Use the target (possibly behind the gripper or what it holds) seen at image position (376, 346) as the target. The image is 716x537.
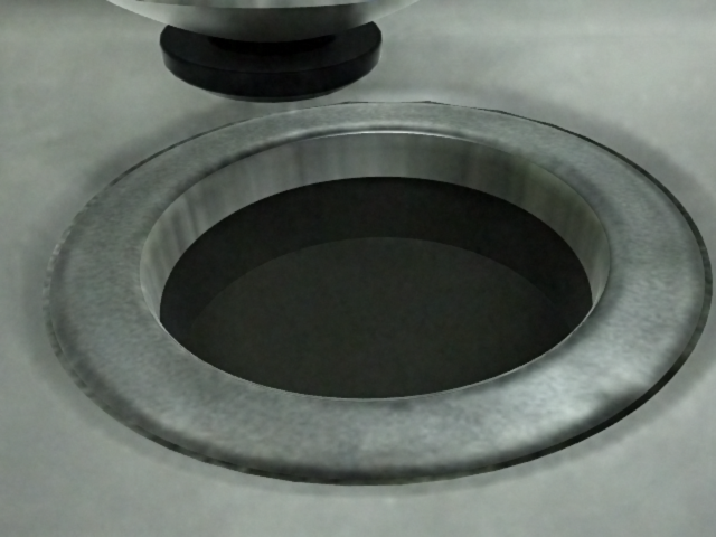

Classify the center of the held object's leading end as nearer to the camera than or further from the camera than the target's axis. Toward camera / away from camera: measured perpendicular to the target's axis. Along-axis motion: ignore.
further
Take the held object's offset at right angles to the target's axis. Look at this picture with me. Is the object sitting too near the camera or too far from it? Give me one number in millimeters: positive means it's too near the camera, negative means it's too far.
-24.3 mm
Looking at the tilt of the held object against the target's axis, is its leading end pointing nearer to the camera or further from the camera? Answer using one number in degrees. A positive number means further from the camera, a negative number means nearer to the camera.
1
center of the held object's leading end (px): (274, 67)
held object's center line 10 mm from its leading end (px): (271, 15)
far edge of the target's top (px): (360, 238)
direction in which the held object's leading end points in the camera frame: [-0.02, 0.80, 0.60]
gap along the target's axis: 53.4 mm
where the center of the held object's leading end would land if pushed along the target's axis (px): (298, 284)
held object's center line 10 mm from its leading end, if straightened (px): (268, 15)
